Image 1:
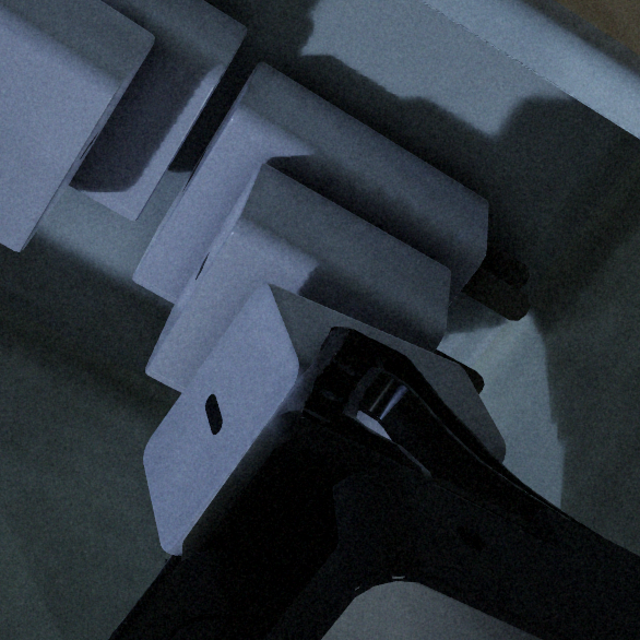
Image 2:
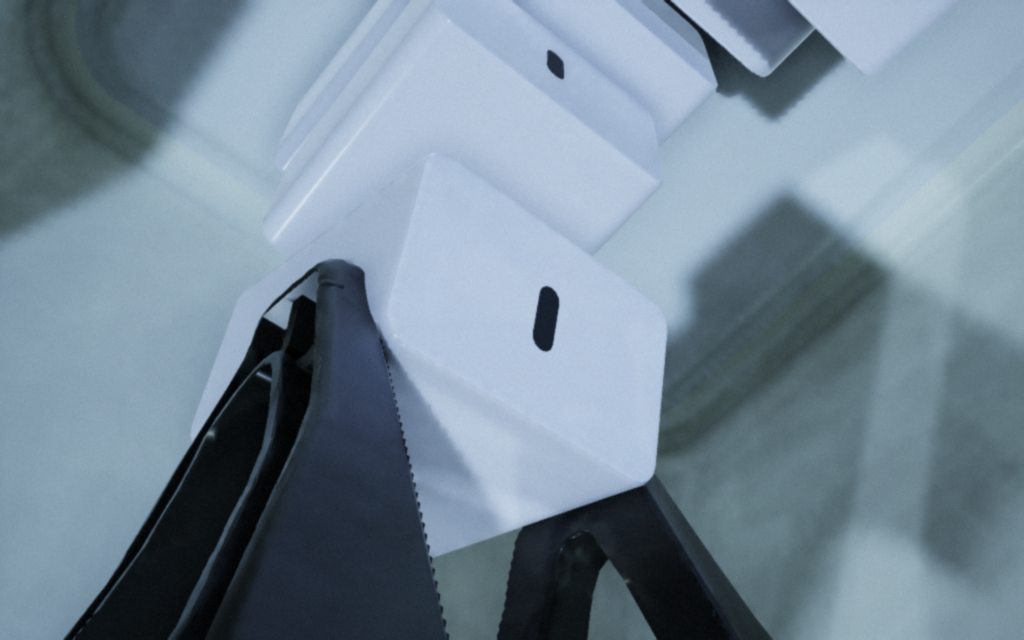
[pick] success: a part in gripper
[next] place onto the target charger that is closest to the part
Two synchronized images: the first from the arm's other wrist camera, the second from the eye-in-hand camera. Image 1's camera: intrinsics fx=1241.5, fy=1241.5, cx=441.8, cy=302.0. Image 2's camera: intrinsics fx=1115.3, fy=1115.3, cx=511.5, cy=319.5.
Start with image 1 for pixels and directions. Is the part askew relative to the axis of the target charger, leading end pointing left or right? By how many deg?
Left, 22 degrees
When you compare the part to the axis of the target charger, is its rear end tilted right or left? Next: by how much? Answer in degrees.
Right, 22 degrees
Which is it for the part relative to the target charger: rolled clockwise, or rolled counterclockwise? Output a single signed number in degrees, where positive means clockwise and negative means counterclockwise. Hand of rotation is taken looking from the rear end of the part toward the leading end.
5
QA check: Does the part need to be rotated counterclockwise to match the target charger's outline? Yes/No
Yes
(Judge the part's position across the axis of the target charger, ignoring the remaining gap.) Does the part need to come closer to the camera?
No.
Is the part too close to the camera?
Yes.
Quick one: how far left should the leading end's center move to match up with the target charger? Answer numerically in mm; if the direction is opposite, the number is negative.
4.2
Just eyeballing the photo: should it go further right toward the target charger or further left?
It should go further left.
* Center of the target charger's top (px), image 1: [290, 358]
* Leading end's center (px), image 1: [303, 403]
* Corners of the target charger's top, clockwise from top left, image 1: [234, 223], [445, 341], [340, 478], [141, 376]
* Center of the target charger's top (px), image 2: [457, 213]
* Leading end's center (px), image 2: [450, 295]
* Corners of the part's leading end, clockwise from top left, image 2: [246, 283], [436, 140], [668, 307], [459, 407]
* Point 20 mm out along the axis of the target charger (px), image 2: [446, 289]
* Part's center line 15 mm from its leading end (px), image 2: [427, 392]
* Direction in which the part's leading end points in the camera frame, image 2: [0.15, -0.81, 0.57]
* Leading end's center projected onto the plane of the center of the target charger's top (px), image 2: [457, 241]
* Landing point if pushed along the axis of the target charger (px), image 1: [315, 357]
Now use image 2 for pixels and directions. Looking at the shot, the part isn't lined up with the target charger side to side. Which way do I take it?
Left
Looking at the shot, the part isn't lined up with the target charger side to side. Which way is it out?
Right
